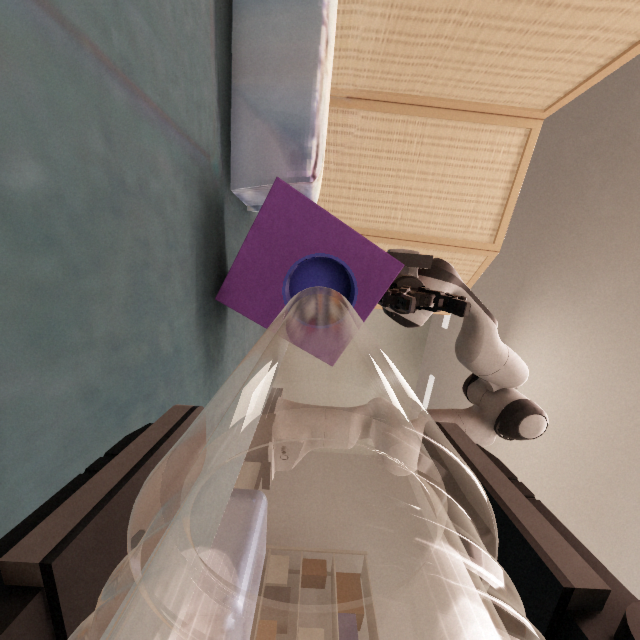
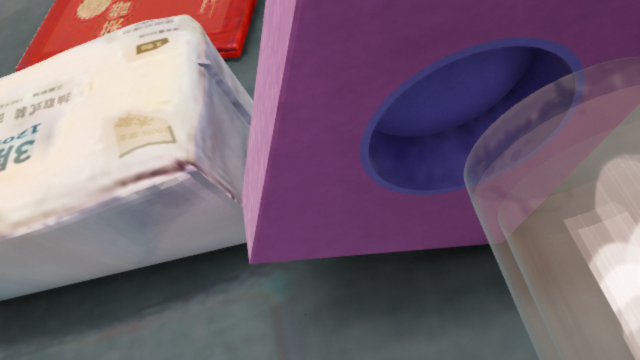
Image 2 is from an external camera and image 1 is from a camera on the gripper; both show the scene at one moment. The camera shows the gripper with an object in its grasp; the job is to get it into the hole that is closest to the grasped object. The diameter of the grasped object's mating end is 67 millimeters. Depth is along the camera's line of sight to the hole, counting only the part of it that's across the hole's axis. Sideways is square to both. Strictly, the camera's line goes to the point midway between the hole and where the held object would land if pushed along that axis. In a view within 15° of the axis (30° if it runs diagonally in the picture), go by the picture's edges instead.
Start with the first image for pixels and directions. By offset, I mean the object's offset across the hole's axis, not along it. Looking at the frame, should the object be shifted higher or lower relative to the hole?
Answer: Higher
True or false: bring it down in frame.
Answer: False
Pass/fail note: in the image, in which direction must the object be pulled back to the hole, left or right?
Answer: Right
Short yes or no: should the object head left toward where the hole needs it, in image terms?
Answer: No
